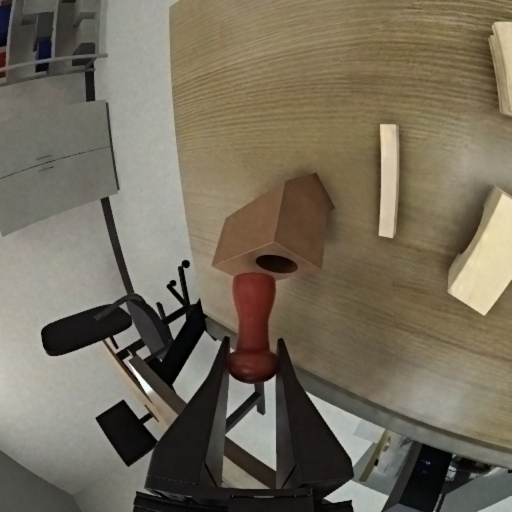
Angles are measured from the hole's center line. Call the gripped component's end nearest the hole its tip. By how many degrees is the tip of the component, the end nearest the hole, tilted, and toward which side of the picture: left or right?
11° to the left
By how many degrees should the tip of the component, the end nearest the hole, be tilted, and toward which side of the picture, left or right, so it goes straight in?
11° to the right
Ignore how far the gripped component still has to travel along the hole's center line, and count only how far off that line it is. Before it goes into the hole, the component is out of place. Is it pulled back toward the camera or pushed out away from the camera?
Pulled back
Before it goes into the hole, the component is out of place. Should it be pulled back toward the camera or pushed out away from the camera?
Pushed out
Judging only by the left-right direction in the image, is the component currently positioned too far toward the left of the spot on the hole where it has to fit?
Yes
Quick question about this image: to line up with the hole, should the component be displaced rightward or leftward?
It should be displaced rightward.
